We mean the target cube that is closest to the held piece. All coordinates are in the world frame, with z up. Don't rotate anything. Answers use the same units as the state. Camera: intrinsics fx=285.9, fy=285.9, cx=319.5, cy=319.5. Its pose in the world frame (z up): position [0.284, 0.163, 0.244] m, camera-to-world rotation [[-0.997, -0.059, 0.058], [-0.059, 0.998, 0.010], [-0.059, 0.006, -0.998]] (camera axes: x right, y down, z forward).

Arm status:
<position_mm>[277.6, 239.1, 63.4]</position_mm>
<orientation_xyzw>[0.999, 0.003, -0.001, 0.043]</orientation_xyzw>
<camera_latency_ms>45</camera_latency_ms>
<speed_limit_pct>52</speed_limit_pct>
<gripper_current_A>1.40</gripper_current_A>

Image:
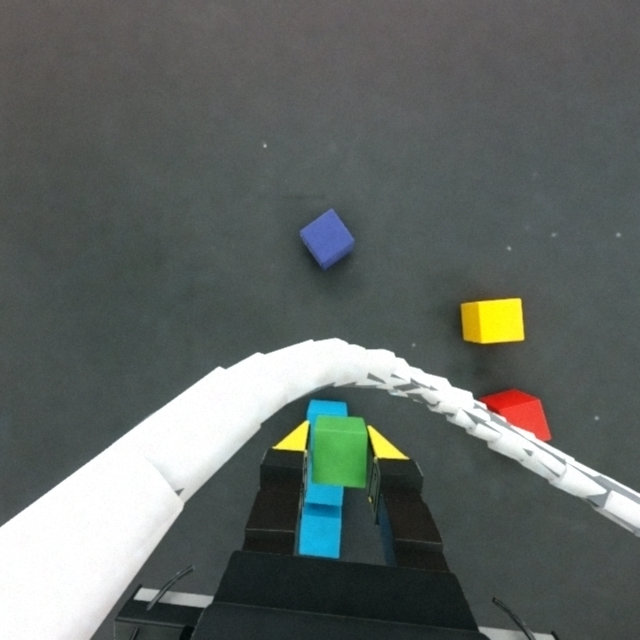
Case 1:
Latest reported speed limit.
52%
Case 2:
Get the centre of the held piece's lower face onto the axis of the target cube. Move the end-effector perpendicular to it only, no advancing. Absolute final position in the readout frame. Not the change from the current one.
[286.7, 246.1, 63.4]
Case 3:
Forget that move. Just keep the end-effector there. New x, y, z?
[277.6, 239.1, 63.4]
